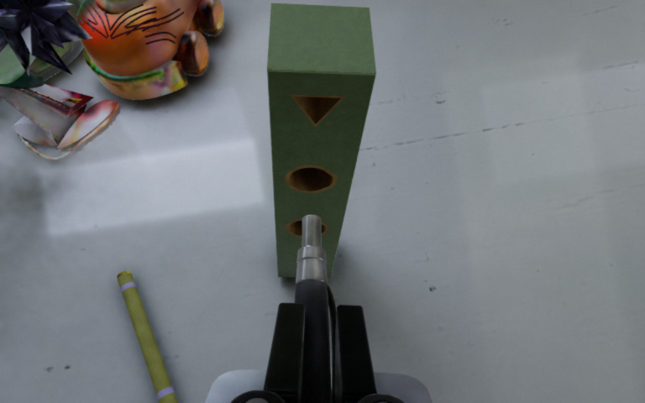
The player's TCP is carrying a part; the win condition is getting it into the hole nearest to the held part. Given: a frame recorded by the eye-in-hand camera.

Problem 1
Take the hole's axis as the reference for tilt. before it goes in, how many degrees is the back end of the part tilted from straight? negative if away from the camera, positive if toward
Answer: -3°
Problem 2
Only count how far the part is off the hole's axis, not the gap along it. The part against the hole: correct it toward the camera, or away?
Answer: away
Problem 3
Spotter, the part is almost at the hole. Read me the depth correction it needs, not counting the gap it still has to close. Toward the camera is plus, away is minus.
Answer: -10.8 mm
